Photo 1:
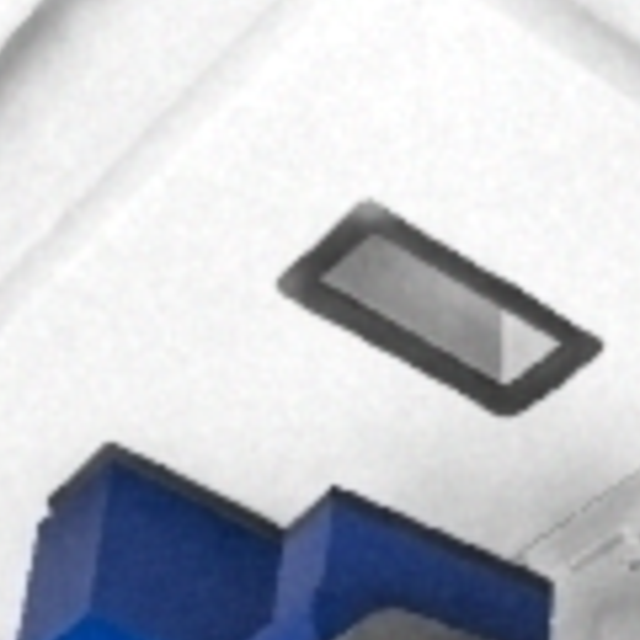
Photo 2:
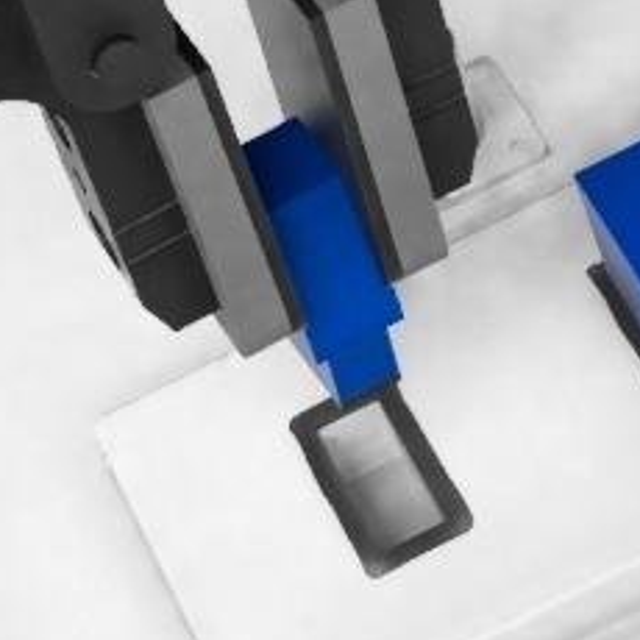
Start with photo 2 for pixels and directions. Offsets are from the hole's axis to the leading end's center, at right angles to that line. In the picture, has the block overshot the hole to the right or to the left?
It has overshot to the right.
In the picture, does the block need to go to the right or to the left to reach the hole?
It needs to go to the left.
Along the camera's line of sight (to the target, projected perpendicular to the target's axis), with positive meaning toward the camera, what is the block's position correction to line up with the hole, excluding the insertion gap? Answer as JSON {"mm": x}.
{"mm": -1}
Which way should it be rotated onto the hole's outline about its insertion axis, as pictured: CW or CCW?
CW
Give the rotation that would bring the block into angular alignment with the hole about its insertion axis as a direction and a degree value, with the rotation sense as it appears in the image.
clockwise 6 deg
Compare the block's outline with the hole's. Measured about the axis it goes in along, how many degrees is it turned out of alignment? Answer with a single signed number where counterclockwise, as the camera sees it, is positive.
+6 degrees
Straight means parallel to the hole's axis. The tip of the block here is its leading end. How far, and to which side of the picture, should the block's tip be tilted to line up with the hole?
4° to the right
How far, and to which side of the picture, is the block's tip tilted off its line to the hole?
4° to the left
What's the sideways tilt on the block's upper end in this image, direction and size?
Right, 4°
